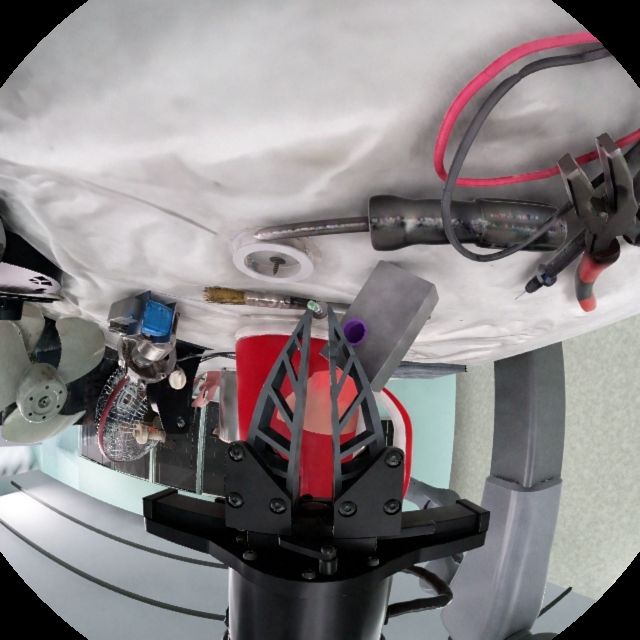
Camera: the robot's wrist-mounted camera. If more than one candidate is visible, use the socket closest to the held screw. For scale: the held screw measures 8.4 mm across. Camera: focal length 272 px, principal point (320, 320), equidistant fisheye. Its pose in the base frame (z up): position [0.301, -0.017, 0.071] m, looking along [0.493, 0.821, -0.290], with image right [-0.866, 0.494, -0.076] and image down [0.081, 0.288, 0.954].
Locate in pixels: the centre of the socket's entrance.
(353, 331)

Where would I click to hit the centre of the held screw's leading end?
(322, 311)

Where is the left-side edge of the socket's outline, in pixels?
(343, 333)

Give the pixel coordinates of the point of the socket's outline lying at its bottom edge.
(354, 343)

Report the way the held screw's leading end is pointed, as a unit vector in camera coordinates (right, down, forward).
[0.54, 0.32, 0.78]

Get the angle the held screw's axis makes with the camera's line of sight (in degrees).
39

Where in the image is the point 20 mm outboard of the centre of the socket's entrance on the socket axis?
(336, 320)

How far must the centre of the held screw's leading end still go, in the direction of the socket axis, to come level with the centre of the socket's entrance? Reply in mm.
24.8 mm

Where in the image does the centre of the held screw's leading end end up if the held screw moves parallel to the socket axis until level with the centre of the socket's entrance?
(345, 327)

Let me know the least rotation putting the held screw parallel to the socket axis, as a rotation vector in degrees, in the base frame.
[-2, 0, -3]

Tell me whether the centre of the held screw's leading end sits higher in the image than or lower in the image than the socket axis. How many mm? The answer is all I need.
3.2 mm higher

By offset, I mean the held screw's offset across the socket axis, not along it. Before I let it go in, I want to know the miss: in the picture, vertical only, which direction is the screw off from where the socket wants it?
Up

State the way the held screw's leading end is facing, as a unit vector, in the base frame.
[-0.06, 1.00, 0.04]

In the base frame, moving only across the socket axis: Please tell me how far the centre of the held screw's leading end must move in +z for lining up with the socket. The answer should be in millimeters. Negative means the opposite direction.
2.8

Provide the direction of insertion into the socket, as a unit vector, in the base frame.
[0.00, 1.00, 0.00]

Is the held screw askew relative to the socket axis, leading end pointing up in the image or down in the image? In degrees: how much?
2° down

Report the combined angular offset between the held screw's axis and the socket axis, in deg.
4
